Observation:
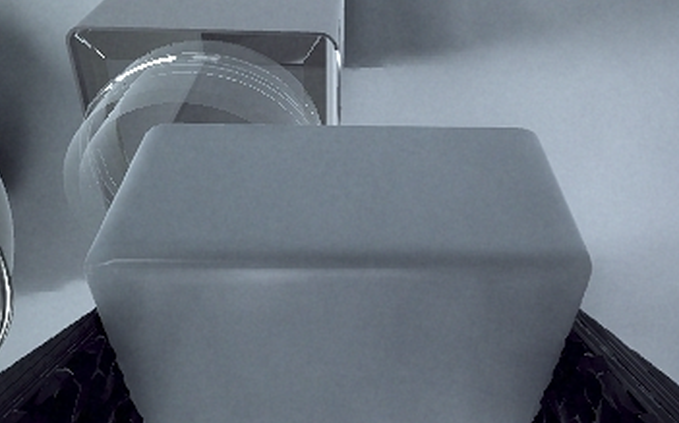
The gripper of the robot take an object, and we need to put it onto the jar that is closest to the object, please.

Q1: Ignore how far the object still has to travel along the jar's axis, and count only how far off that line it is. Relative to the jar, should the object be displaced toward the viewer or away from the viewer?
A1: Away from the viewer

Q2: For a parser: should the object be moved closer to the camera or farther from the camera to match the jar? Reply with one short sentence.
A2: It should be moved farther from the camera.

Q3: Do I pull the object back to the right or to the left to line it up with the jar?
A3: left

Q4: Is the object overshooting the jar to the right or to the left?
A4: right

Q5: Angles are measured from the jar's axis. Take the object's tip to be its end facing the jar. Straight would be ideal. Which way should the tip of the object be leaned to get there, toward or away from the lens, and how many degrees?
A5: Away from the lens, 4.9°

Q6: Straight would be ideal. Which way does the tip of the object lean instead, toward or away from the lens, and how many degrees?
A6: Toward the lens, 4.9°
